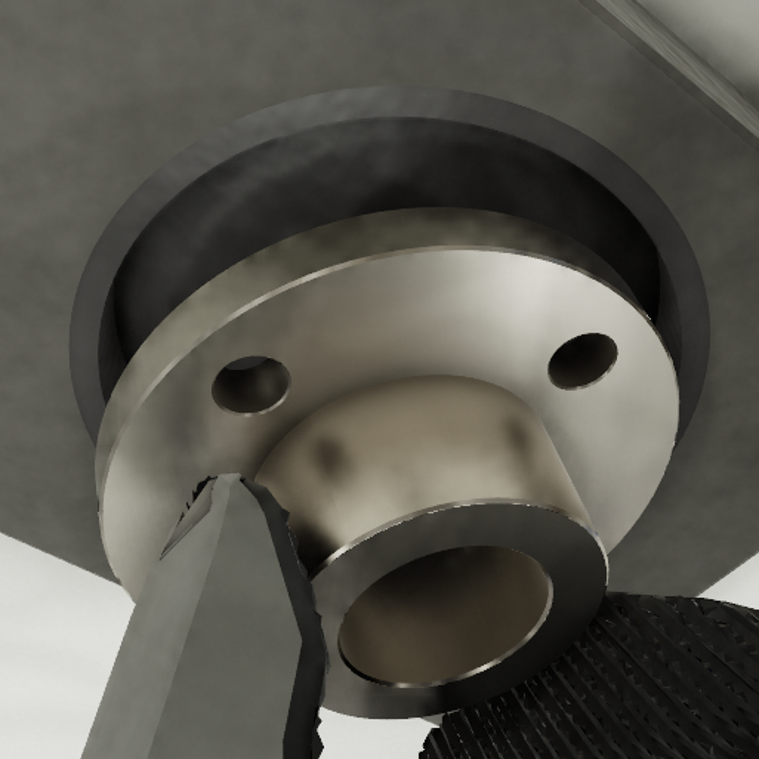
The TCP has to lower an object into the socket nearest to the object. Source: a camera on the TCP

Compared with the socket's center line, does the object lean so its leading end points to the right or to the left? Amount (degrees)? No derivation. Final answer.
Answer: 12° left
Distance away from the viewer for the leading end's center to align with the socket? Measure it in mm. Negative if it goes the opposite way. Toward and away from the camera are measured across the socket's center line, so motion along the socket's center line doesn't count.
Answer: 0.4
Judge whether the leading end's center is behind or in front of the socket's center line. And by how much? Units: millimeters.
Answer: 0.4 mm in front
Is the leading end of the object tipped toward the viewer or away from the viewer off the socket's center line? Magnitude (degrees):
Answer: 4° toward
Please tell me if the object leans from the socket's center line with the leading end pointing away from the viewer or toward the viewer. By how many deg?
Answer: 4° toward
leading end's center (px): (387, 449)
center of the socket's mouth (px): (391, 384)
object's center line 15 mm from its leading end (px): (426, 562)
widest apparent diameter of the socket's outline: 584 px
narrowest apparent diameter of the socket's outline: 458 px
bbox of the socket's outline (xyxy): [98, 117, 682, 577]
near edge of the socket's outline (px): (378, 117)
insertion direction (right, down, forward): [-0.04, -0.65, 0.76]
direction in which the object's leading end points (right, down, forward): [-0.24, -0.67, 0.70]
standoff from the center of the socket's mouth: 10.8 mm
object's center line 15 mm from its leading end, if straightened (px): (392, 560)
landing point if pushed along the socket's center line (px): (383, 381)
